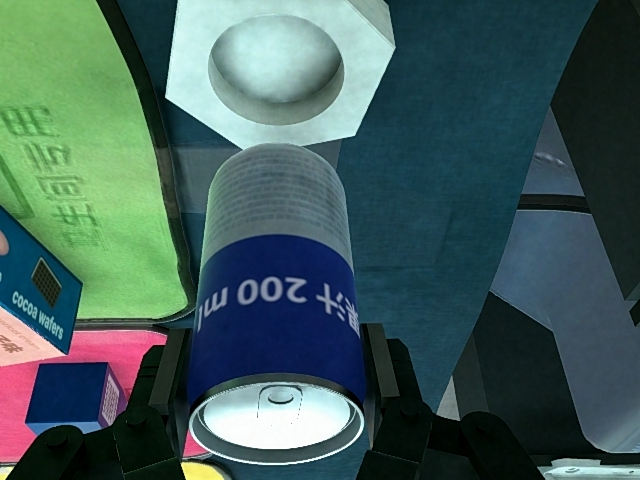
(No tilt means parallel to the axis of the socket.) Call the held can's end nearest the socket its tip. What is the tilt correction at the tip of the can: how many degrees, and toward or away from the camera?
6° toward the camera

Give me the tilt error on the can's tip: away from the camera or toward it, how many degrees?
Away from the camera, 6°

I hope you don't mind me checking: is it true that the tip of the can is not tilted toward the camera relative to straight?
Yes

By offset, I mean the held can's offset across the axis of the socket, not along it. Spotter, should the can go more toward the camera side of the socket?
Yes

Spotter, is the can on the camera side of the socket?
No

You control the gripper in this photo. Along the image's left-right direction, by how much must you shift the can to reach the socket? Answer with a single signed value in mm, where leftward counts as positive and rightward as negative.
+0.9 mm

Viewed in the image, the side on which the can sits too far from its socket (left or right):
Right
